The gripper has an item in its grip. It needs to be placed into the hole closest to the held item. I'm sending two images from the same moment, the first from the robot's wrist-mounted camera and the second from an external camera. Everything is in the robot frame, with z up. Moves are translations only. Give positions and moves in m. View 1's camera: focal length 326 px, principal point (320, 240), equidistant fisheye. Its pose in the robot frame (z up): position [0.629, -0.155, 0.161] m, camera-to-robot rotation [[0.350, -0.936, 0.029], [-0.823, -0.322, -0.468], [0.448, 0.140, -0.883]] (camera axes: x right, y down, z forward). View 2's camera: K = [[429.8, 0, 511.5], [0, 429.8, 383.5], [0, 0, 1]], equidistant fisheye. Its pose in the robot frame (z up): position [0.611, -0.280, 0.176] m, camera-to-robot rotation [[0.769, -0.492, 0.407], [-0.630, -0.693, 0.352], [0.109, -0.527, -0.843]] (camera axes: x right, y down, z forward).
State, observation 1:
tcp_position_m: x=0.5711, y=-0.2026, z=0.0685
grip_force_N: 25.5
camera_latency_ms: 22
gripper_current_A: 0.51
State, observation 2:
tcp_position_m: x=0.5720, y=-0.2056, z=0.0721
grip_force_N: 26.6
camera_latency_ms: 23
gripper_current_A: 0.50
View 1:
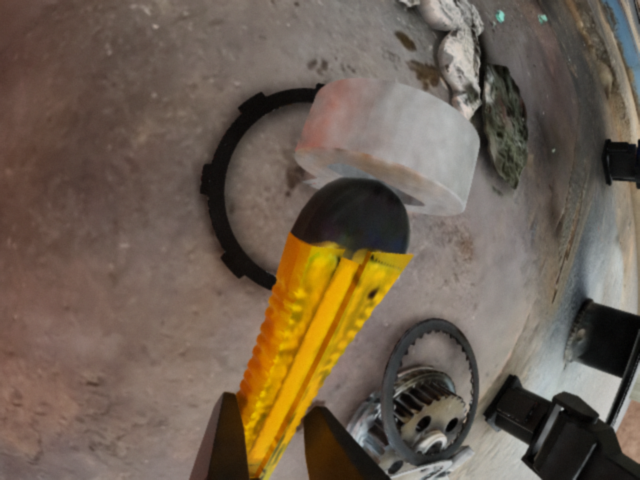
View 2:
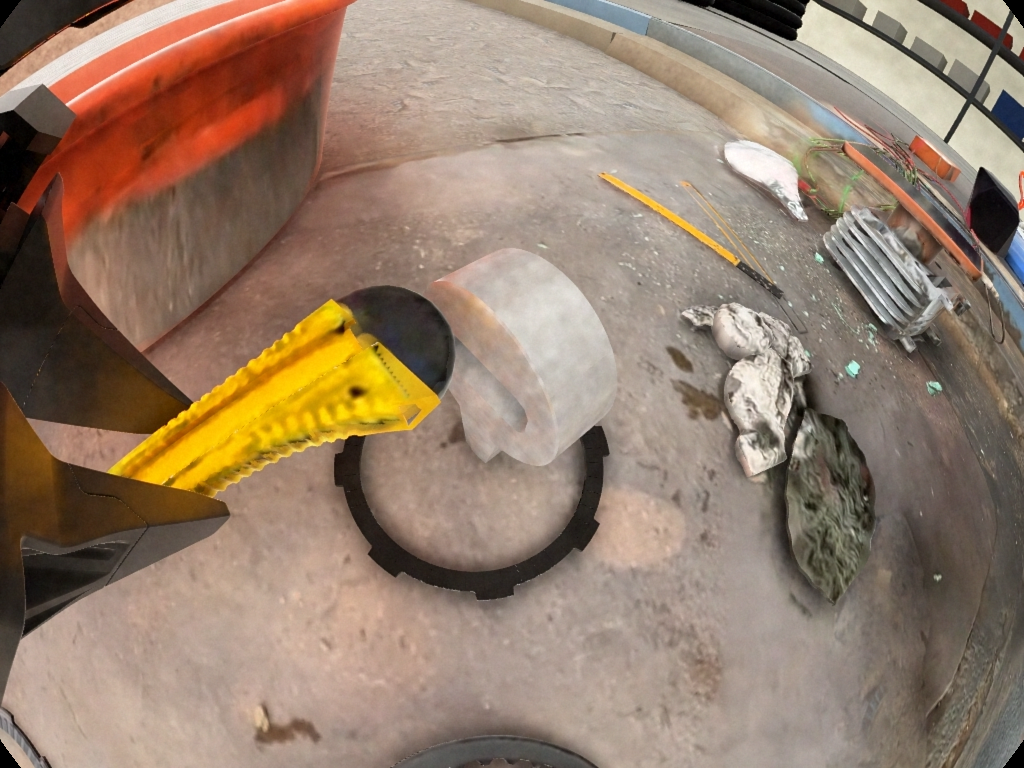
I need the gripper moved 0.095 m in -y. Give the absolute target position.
x=0.5720, y=-0.3006, z=0.0721
